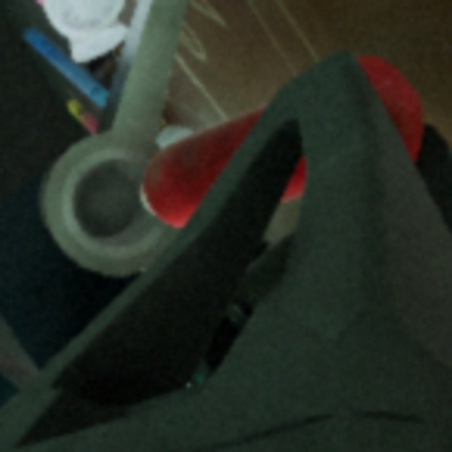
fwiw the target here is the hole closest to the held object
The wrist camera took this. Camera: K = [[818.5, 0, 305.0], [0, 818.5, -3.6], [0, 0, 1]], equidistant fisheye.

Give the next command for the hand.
Tilt the held object's tail end 23° left and 12° down in the image, pivoting on its leading end. Shift the held object 8 mm left and 2 mm down in the image. Then guide it straight in.
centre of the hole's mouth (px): (116,203)
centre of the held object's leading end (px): (156,194)
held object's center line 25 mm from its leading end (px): (230,169)
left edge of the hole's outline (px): (72,201)
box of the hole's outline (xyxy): [72, 159, 160, 247]
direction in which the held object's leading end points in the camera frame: [-0.68, 0.37, 0.64]
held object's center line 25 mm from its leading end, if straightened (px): (179,195)
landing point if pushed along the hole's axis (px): (153,194)
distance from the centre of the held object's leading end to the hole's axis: 8 mm
